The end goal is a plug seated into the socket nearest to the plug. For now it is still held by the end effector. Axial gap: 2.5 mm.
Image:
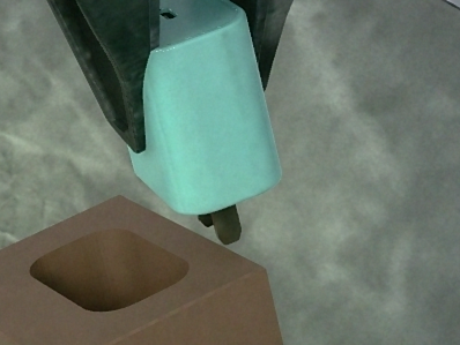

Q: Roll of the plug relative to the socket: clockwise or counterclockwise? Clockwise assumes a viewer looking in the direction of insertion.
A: Clockwise
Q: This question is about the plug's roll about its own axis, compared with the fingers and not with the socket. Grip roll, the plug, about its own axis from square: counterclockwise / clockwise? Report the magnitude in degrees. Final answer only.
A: 11 deg clockwise
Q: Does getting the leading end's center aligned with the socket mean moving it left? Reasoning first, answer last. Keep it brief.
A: Leading end at (221, 233), socket at (107, 268)
Gap along the axis ≈ 2.5 mm
Pushed straight in, it lands at (224, 242)
Its miss has a component of 119.1 px right
Scale that way ≈ 4.1 px/mm
Offset = 119.1 / 4.1 = 29.0 mm
=> Yes
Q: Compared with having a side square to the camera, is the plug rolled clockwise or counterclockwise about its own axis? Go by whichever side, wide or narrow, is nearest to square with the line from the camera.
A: Counterclockwise
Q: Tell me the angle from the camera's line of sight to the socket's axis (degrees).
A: 64
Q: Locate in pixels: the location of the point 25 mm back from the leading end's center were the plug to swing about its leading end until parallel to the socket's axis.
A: (199, 141)
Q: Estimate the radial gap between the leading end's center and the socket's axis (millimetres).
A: 29.1
